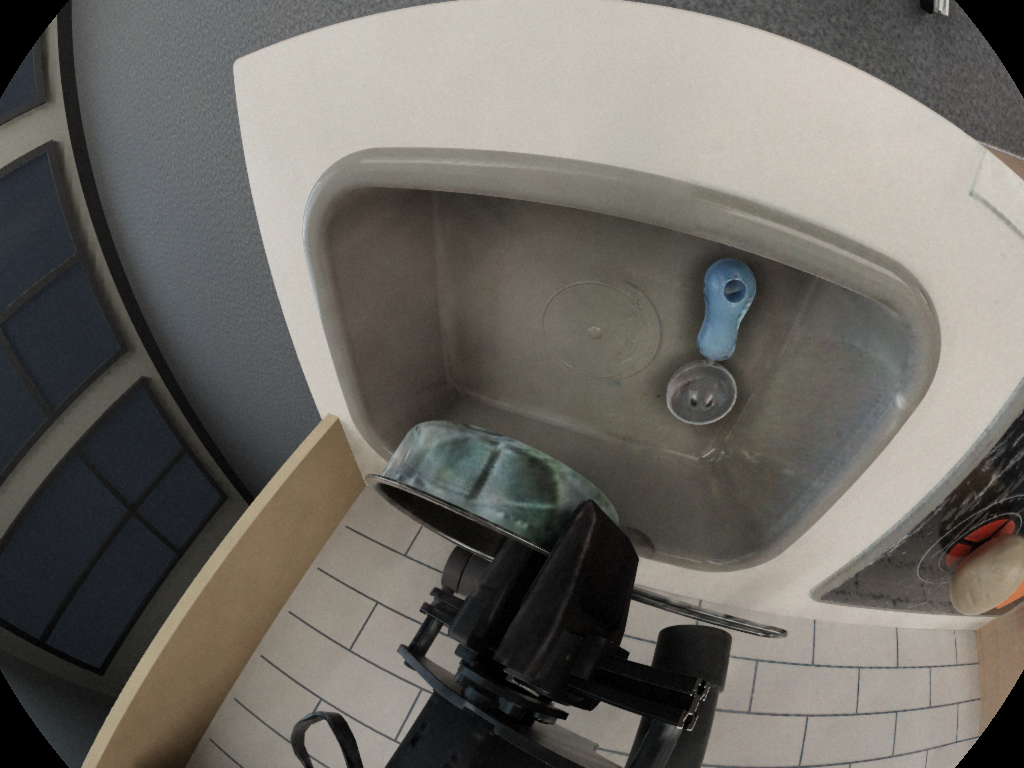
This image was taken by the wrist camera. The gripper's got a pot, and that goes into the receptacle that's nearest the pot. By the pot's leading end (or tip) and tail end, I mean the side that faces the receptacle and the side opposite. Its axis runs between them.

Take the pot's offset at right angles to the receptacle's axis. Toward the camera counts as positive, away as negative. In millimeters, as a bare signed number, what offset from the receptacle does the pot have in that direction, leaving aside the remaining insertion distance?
-22
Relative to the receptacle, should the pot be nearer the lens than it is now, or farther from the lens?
Nearer
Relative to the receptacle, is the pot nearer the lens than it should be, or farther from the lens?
Farther
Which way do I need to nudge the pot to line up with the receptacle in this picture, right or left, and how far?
Right, 13 mm
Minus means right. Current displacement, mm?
13 mm
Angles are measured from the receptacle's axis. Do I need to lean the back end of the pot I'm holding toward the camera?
Yes.
